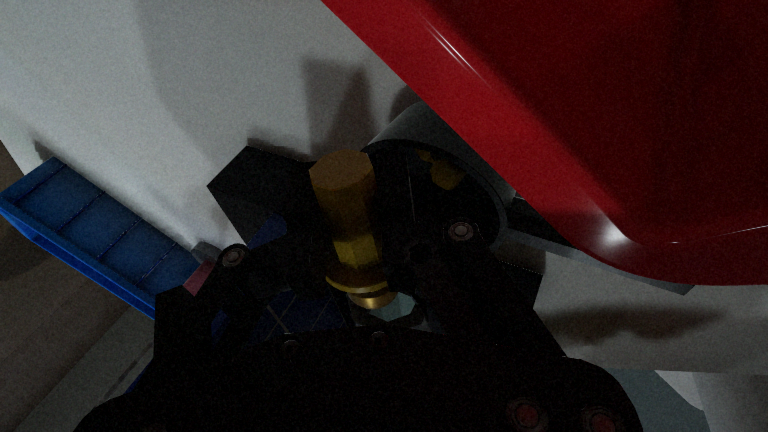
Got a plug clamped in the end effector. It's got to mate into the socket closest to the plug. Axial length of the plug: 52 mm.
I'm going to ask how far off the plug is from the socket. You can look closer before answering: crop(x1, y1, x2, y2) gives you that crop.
crop(270, 120, 520, 370)
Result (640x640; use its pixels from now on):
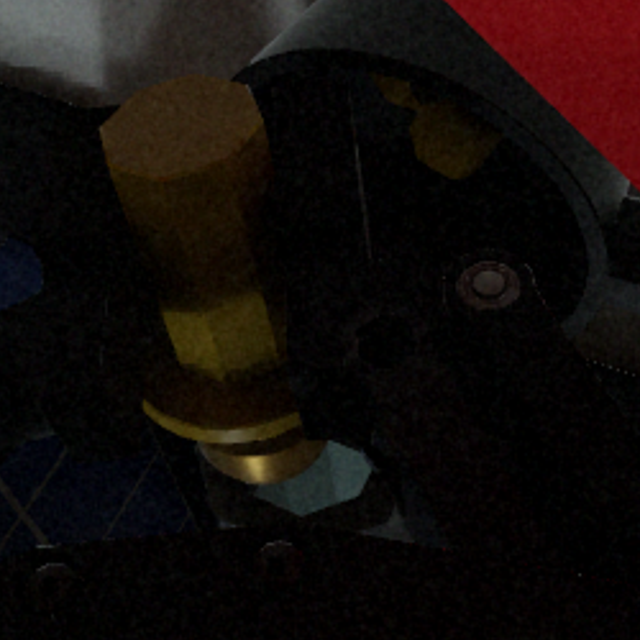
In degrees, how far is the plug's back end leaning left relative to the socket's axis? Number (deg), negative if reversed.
1
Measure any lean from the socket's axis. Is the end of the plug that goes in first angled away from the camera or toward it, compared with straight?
toward
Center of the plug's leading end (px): [270, 436]
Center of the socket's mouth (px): [305, 439]
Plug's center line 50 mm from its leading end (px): [184, 138]
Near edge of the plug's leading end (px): [282, 487]
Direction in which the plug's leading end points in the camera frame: [0.15, 0.70, 0.70]
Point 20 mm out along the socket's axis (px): [287, 358]
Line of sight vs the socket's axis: 29°
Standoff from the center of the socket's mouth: 3.9 mm
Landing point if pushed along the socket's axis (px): [274, 450]
